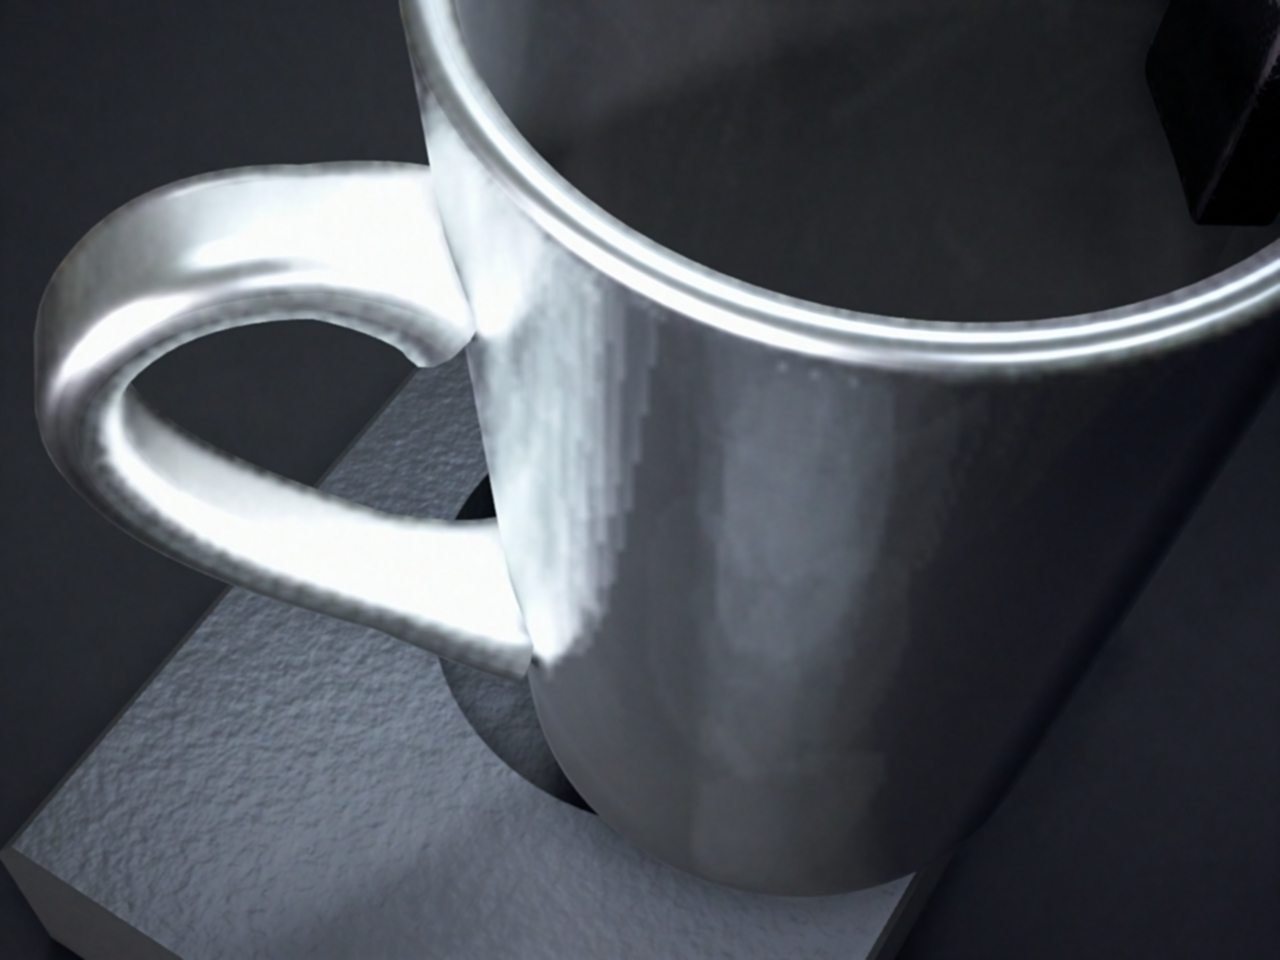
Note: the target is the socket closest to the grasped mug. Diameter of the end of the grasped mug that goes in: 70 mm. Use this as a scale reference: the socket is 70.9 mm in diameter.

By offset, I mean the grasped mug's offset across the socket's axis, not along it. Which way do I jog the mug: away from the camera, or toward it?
away
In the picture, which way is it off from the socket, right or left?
right
